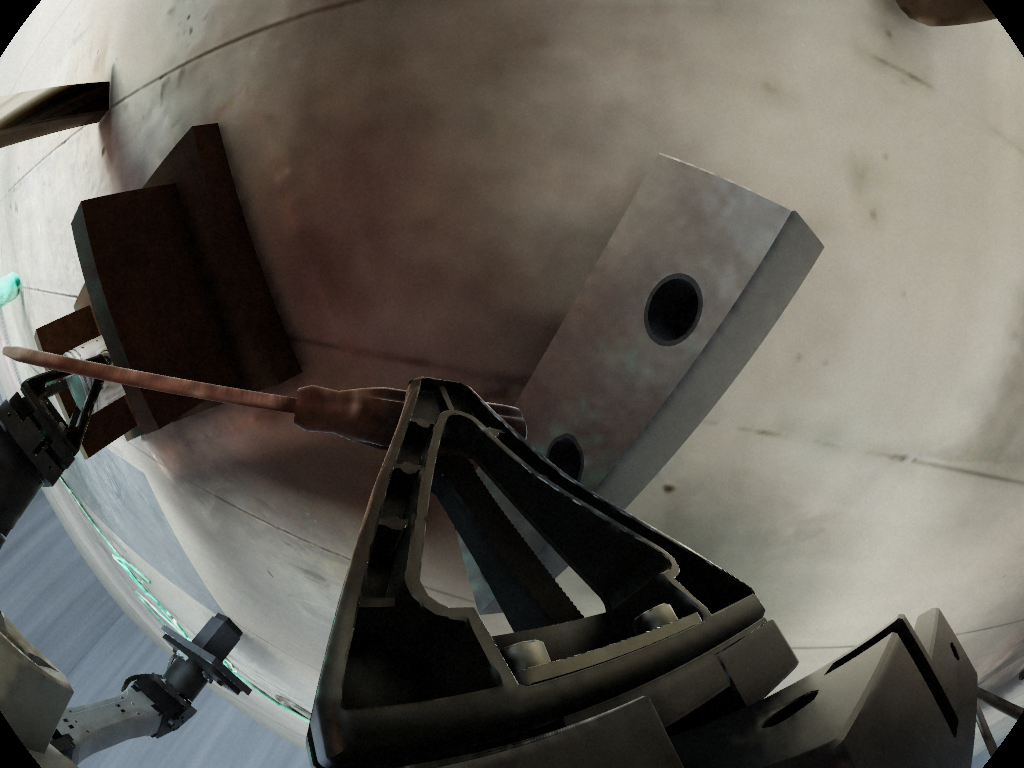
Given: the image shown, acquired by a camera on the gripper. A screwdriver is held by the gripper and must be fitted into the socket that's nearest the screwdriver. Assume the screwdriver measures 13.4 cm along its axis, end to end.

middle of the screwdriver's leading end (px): (517, 434)
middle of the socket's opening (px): (562, 465)
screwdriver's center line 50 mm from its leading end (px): (318, 409)
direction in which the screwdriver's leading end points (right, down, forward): [0.86, 0.15, 0.48]
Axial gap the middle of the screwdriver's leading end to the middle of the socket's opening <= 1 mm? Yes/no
no
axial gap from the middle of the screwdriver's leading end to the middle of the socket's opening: 14.2 mm
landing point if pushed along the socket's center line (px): (561, 440)
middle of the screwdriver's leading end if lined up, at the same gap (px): (518, 461)
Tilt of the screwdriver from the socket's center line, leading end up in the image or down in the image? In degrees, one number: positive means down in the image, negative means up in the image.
-1
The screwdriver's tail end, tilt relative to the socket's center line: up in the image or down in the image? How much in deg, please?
down, 1 degree
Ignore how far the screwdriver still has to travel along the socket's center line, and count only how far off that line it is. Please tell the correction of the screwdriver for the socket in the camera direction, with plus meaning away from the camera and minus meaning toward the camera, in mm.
-1.8 mm
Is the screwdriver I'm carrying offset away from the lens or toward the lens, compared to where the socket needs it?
It's offset away from the lens.
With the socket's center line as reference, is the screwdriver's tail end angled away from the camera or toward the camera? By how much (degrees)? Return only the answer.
away, 1 degree
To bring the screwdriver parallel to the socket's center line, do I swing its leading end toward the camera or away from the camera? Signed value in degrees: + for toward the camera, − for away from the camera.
-1
